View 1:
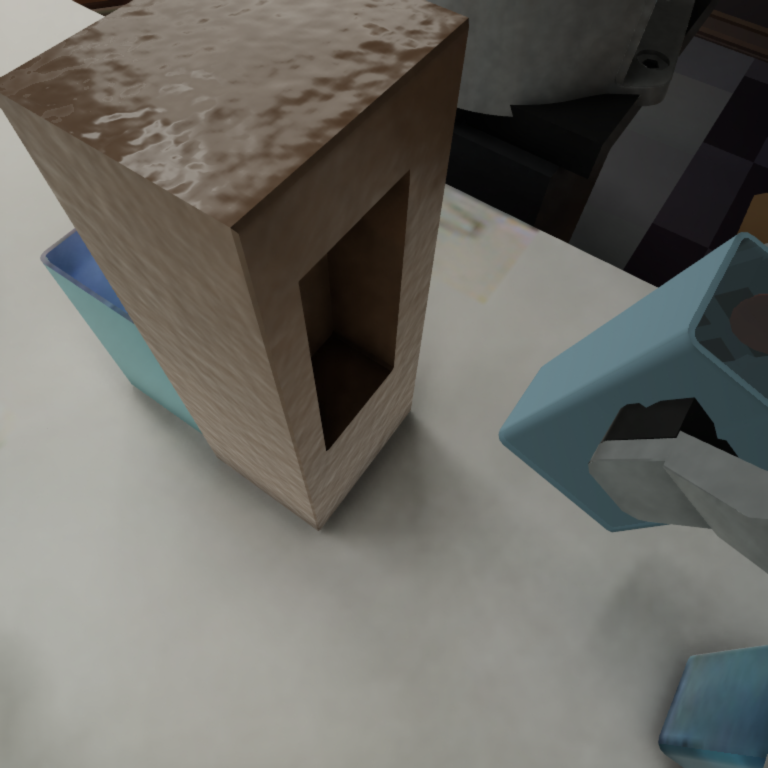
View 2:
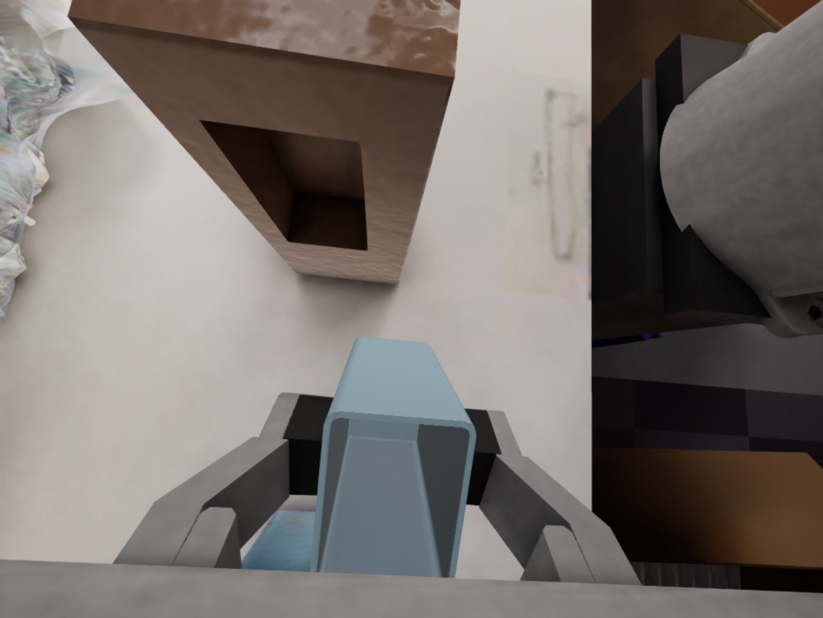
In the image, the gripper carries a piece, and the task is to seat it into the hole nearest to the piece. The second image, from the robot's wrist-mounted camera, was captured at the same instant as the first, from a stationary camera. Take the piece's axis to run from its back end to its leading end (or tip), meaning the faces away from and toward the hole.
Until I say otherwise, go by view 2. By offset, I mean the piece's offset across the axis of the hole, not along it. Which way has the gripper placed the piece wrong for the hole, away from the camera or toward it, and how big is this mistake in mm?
Away from the camera, 1.1 mm.

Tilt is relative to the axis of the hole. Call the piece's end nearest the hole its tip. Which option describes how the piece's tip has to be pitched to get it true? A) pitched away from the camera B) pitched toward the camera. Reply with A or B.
A

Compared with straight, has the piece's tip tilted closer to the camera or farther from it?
Closer to the camera.

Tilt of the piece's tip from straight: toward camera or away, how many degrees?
Toward, 17°

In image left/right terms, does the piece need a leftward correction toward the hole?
Yes

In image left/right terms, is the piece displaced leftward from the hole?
No
